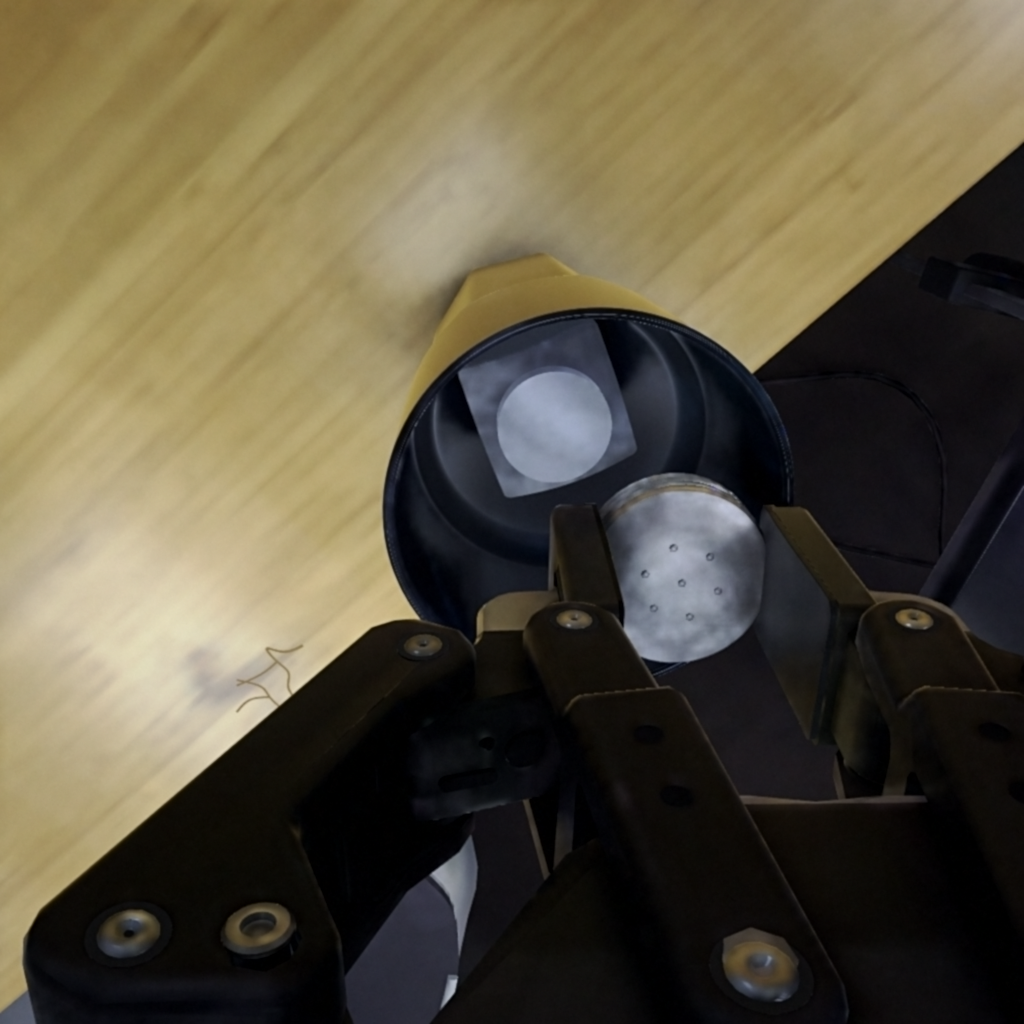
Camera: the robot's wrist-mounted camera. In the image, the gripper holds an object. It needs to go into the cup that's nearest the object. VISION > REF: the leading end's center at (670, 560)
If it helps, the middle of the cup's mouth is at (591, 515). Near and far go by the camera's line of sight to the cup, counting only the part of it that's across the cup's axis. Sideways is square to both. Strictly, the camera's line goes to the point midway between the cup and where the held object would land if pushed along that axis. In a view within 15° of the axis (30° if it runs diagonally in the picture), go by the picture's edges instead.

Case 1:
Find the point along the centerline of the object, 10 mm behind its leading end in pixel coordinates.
(681, 581)

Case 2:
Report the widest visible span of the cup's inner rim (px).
397 px

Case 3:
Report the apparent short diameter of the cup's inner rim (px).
359 px

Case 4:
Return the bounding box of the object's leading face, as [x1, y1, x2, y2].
[580, 473, 759, 643]

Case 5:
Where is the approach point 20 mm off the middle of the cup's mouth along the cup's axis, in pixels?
(609, 562)

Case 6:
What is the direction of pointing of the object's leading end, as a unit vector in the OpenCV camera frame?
[-0.04, -0.30, 0.95]

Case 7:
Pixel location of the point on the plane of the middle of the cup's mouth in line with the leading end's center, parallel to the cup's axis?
(647, 514)

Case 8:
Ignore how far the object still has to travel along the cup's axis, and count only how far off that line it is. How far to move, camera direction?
4.4 mm toward the camera.

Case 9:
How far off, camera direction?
4.4 mm too far from the camera.

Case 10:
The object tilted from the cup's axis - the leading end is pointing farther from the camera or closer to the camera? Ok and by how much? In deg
farther, 6°

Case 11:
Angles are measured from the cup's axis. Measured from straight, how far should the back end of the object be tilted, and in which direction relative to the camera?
6°, away from the camera
